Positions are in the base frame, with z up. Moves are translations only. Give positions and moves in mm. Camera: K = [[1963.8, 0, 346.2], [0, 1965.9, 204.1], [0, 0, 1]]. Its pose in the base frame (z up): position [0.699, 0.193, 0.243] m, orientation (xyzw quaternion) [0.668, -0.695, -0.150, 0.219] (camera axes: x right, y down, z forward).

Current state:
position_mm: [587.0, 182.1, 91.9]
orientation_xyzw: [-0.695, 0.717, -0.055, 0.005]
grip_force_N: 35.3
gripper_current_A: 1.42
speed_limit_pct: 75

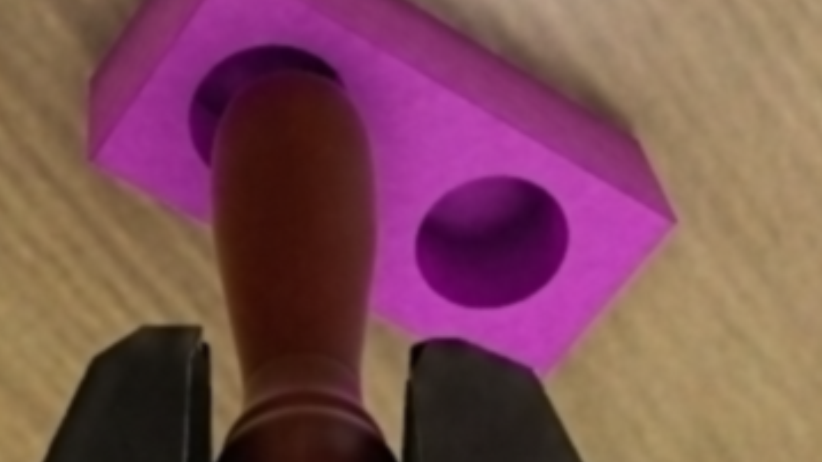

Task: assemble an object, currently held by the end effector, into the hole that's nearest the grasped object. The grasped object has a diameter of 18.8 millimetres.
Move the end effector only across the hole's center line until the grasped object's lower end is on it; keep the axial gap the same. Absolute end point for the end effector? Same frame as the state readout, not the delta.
[587.1, 184.4, 91.9]
